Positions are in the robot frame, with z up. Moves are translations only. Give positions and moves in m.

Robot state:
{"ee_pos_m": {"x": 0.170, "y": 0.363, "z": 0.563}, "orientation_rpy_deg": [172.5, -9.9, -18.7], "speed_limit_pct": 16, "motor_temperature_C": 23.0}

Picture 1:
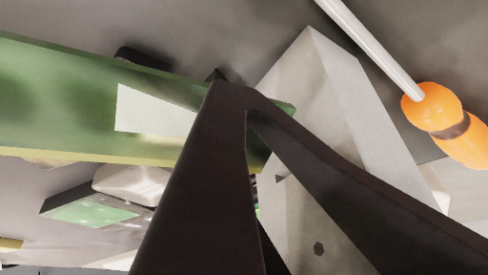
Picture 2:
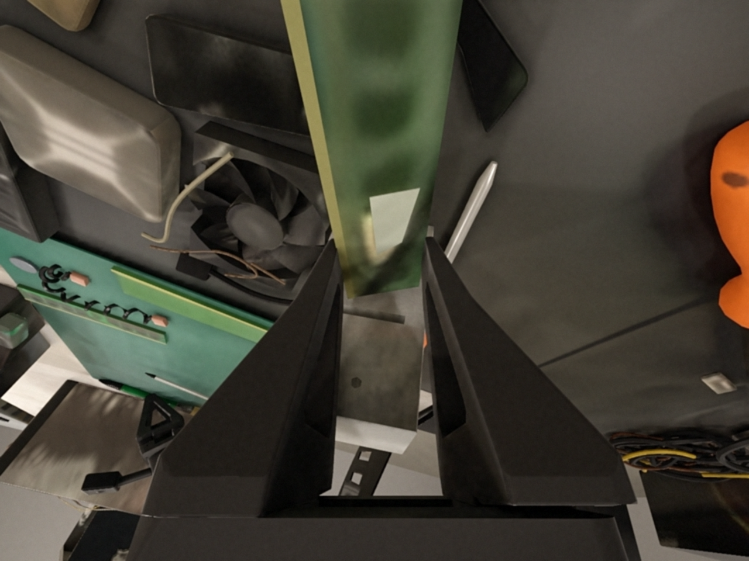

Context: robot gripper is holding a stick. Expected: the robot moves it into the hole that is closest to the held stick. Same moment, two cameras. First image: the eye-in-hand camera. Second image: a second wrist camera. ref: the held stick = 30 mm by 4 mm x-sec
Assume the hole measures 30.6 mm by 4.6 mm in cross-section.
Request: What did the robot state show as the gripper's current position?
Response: {"x": 0.170, "y": 0.363, "z": 0.563}
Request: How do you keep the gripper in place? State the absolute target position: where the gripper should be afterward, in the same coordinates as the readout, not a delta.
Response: {"x": 0.170, "y": 0.363, "z": 0.563}
